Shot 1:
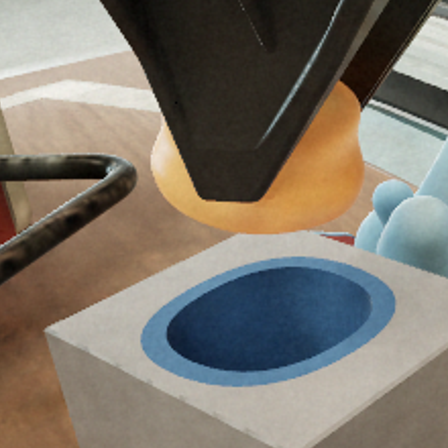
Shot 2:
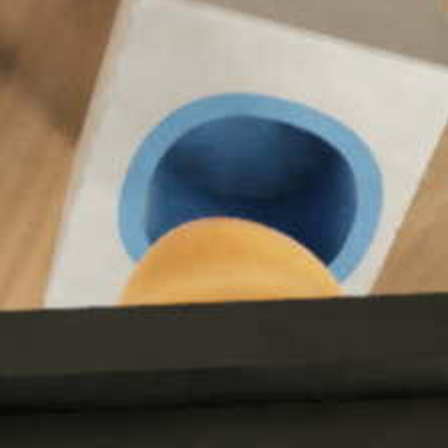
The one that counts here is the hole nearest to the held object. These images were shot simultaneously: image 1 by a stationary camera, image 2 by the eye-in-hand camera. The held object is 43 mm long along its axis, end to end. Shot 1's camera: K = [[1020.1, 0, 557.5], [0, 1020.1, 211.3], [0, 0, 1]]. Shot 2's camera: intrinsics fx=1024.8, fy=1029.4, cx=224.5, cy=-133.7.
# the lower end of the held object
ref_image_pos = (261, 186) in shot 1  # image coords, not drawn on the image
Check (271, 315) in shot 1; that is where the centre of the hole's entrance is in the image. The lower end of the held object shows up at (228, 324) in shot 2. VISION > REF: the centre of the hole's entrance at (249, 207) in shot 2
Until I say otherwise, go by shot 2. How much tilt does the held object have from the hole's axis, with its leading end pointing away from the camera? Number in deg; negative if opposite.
13
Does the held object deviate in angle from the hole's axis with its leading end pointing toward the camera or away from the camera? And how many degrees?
13° away
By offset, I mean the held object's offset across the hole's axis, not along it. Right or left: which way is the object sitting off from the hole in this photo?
left
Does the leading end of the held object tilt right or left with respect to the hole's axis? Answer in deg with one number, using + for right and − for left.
0
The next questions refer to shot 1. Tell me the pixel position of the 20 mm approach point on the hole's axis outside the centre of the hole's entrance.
(255, 227)
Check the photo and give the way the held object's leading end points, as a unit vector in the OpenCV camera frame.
[-0.18, 0.85, 0.50]
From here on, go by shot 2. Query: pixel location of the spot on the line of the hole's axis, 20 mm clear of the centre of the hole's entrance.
(252, 291)
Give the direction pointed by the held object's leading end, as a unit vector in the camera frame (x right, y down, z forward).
[0.00, -0.16, 0.99]
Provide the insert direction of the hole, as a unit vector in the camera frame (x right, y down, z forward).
[0.00, -0.38, 0.92]
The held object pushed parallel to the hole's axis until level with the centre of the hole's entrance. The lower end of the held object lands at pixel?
(228, 206)
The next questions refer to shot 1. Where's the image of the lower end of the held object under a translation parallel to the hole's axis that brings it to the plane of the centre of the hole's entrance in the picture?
(282, 305)
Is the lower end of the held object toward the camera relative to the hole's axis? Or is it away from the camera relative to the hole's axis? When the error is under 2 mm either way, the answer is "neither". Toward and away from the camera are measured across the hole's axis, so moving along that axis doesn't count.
Away
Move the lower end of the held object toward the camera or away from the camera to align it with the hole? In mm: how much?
2.9 mm toward
